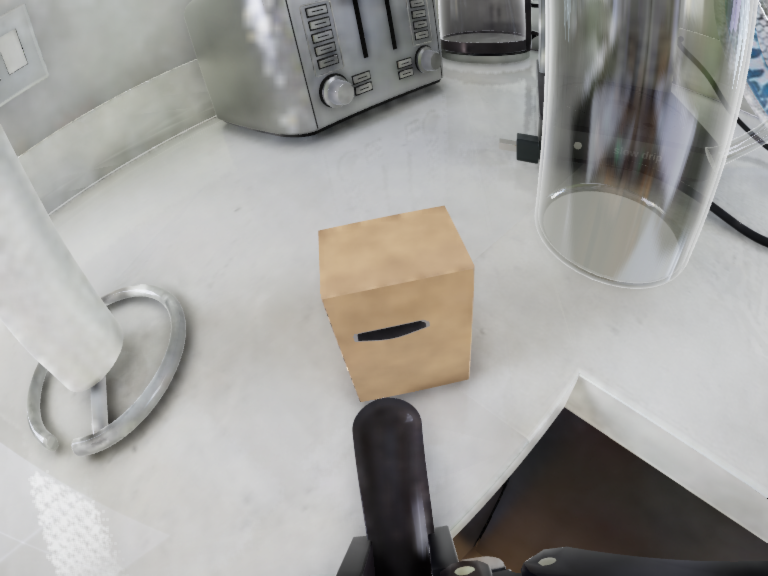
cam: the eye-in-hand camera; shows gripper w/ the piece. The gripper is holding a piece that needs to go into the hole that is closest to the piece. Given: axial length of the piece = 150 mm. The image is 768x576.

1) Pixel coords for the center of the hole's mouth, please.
(392,332)

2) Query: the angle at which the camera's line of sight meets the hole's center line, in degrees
50.8°

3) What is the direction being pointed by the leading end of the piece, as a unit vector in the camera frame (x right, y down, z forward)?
[-0.13, -0.75, 0.65]

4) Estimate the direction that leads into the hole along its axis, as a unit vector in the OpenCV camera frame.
[-0.15, -0.68, 0.72]

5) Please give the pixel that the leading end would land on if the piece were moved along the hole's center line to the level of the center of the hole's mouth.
(376,359)

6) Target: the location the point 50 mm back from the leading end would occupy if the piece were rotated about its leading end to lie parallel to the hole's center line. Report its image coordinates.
(406,529)

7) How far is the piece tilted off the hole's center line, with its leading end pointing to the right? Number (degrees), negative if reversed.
1.3

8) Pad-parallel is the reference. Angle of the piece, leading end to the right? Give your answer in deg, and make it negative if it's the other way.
-2.0

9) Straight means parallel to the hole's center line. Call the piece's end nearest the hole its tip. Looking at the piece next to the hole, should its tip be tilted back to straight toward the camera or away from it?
Its tip should be tilted back away from the camera.

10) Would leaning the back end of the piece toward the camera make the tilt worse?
No

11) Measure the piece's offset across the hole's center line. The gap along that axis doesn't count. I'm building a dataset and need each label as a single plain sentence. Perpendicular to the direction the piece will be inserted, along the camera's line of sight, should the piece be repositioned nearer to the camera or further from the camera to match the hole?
It should be repositioned nearer to the camera.

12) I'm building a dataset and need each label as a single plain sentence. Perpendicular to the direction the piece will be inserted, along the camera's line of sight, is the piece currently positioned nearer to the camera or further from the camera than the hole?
It is positioned further from the camera.
